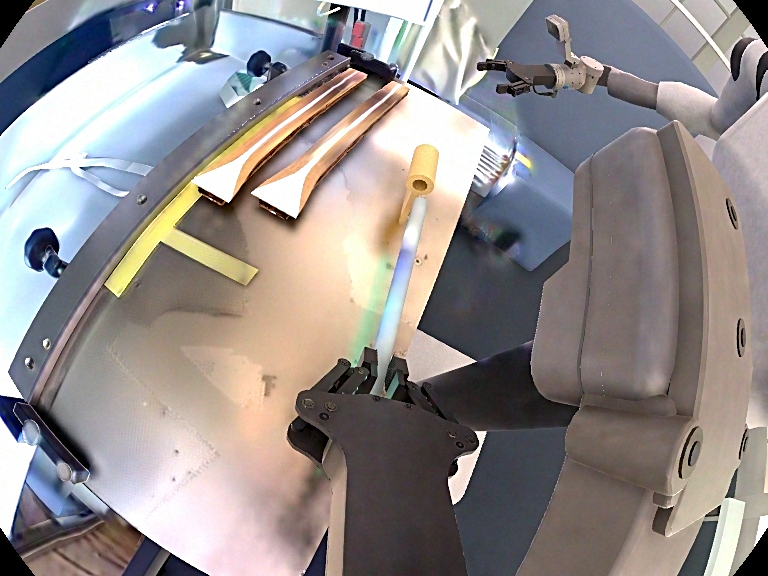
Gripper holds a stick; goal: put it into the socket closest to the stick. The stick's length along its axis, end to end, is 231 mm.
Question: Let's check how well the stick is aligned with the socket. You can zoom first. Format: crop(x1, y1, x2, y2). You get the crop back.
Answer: crop(360, 150, 460, 250)
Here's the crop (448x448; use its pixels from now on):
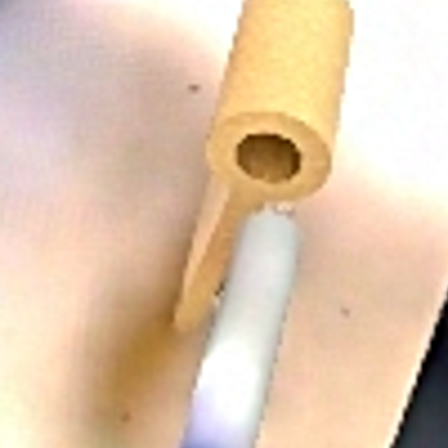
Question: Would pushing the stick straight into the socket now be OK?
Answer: Not yet. Shift the stick 3 mm to the left and 9 mm nearer to the camera. Then push it straight in.
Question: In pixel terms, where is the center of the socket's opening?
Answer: (268, 157)
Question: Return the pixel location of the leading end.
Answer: (271, 235)
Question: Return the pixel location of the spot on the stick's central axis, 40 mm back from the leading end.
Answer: (231, 392)
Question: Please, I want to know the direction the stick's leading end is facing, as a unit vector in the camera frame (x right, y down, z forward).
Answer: [0.24, -0.86, 0.45]
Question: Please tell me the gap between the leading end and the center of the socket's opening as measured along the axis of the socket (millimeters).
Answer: 12 mm
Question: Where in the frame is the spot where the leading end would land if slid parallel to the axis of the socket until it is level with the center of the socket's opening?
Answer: (279, 194)
